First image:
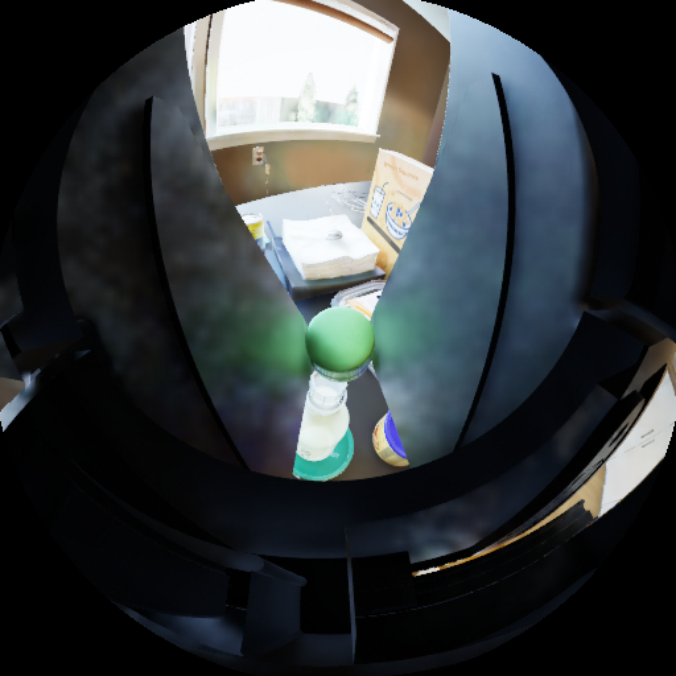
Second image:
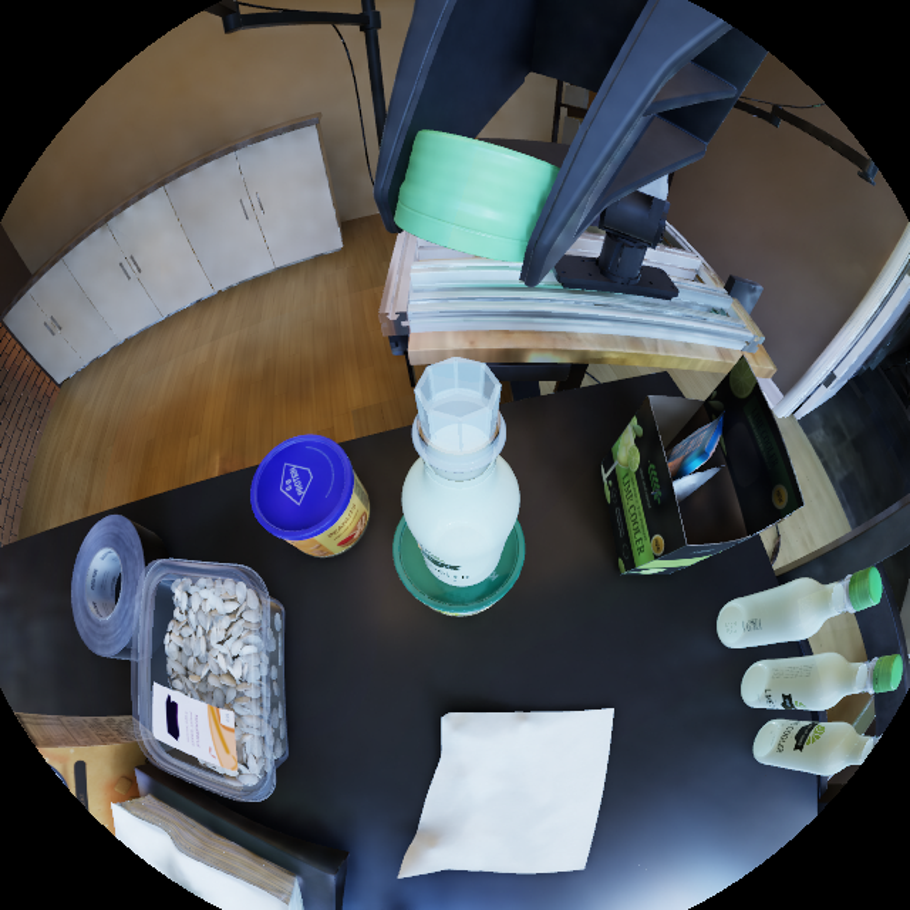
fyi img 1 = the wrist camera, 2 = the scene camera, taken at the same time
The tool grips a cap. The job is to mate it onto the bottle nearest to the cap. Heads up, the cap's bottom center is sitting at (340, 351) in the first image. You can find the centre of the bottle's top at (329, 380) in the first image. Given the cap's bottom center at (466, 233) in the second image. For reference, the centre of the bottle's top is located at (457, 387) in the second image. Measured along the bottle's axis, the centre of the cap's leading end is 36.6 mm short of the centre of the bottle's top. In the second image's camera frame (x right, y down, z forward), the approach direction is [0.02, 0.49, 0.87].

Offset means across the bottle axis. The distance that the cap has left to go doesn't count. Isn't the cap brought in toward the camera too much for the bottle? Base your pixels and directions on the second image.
No
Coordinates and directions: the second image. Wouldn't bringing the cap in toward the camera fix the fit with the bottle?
Yes
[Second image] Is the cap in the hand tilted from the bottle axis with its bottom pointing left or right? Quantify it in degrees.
Left, 16°
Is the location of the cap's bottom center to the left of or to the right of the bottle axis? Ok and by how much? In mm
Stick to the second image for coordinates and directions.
Right, 2 mm
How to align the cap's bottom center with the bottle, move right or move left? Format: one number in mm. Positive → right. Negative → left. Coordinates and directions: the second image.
-2
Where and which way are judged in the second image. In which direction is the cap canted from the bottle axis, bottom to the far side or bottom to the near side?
Near side
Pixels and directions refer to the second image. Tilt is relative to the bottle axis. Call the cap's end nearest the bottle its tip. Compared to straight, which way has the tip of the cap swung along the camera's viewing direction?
Toward the camera
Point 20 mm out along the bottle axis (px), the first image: (333, 361)
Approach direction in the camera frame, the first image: [-0.14, 0.60, 0.79]
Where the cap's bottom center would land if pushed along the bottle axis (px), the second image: (467, 371)
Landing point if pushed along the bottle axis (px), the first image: (330, 389)
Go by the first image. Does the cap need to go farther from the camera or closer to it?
Farther from the camera, by 5 mm.
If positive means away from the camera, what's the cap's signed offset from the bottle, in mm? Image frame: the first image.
-5 mm
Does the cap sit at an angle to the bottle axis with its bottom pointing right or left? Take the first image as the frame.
Right
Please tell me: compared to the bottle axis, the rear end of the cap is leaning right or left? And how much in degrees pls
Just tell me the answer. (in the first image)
Left, 5°
